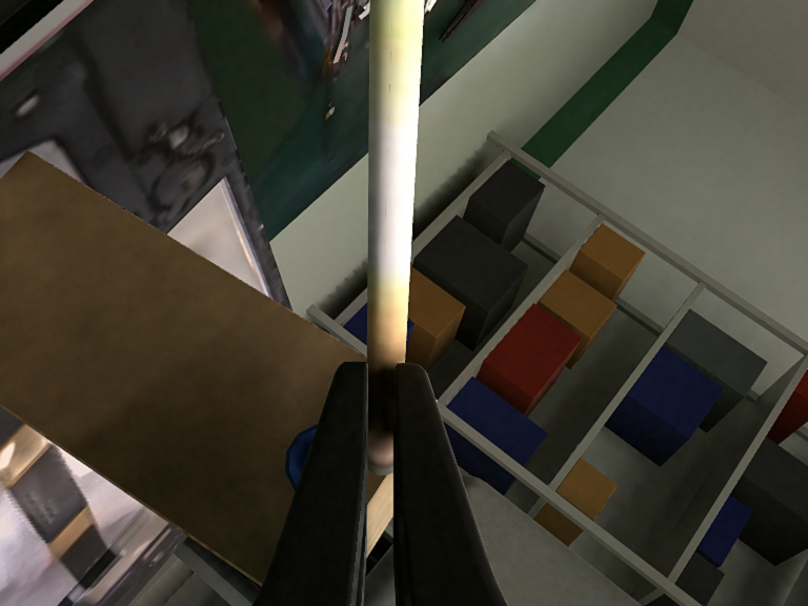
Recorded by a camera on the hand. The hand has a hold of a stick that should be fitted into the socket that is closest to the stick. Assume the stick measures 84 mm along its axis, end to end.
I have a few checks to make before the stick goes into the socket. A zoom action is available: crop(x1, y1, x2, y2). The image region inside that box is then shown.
crop(230, 260, 540, 570)
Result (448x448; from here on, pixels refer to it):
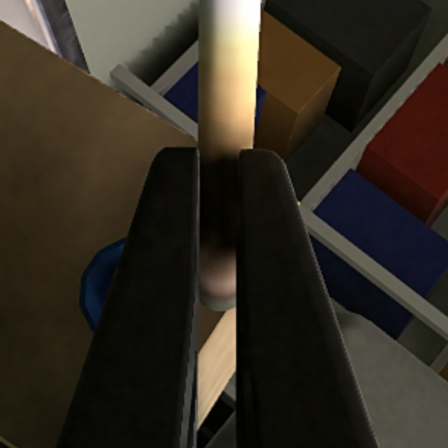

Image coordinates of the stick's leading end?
[220, 290]

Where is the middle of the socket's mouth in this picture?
[135, 291]

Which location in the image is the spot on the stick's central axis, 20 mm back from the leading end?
[225, 148]

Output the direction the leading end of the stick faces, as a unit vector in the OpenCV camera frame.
[-0.03, 0.72, 0.69]

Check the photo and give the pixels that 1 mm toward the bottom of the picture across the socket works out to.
10.1

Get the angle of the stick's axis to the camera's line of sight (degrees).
37

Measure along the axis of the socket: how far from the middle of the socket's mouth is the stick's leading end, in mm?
Can't tell exactly when looking along the axis: roughly 0 to 11 mm. A look from the side would help.

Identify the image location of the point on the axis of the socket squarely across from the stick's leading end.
[133, 282]

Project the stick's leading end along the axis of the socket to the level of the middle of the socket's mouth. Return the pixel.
[221, 299]

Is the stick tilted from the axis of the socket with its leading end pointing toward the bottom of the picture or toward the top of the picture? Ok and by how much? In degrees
24° down

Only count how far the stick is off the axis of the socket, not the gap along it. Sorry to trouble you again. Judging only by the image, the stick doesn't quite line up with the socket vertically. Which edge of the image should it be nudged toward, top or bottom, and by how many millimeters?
Top, 0.7 mm

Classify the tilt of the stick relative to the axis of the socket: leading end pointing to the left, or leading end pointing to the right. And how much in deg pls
2° left

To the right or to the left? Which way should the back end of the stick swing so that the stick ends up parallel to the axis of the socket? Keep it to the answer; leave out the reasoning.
left
